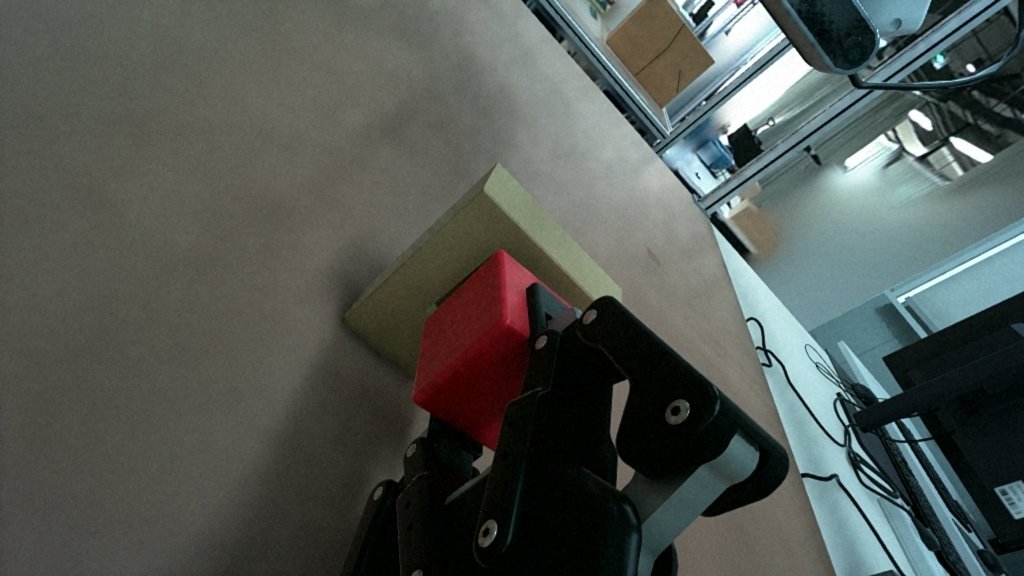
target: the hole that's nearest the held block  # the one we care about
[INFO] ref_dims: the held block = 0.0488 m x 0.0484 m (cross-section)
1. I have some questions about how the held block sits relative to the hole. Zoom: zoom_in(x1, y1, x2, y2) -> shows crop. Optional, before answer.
zoom_in(280, 150, 600, 470)
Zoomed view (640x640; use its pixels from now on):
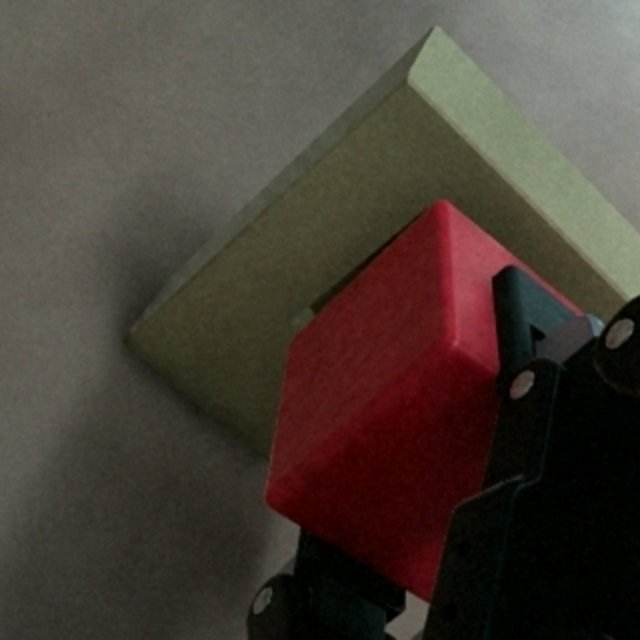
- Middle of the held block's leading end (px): (446, 334)
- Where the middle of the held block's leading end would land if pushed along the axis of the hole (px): (460, 287)
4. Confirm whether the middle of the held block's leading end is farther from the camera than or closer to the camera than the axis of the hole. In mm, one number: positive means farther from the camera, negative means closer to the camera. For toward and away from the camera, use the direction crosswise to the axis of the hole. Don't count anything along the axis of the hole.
-16.0
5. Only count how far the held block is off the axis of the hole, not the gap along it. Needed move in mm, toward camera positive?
-16.0 mm
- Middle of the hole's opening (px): (435, 337)
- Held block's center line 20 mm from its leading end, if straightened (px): (428, 392)
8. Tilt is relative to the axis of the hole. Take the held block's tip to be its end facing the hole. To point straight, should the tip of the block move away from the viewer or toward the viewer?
toward
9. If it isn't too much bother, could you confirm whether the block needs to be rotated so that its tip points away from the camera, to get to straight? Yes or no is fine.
No
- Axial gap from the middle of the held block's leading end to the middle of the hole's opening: 18.7 mm
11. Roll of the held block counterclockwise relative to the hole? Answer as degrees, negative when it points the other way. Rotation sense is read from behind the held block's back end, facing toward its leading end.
1.2
